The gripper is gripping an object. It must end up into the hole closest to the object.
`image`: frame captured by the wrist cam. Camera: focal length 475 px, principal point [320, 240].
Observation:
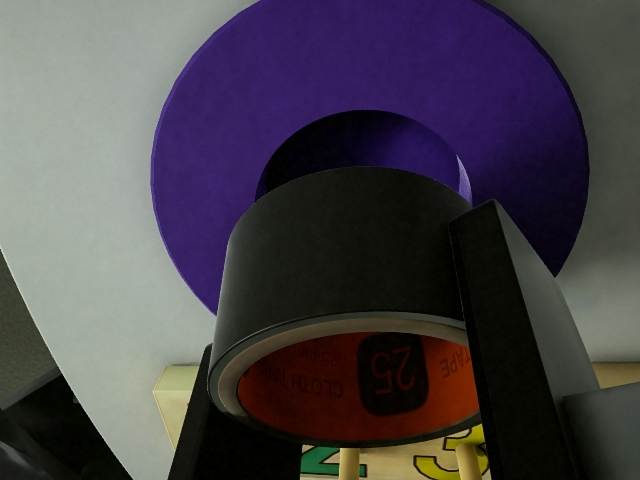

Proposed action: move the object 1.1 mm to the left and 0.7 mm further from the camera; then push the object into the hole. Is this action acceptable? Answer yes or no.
No. That move goes the wrong way. Swing the object's back end 4.2 degrees to the left and 18.8 degrees nearer to the camera, pivoting on its leading end. Shift the object 1.1 mm to the right and 0.7 mm further from the camera. Then slide it straight in.
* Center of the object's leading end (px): [353, 263]
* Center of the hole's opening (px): [360, 218]
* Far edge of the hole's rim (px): [357, 305]
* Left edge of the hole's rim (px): [252, 215]
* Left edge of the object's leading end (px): [226, 266]
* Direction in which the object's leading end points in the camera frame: [0.00, -0.75, 0.66]
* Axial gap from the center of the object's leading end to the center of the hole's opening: 19.6 mm
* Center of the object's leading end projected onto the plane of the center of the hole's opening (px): [355, 214]
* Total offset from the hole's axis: 1.3 mm
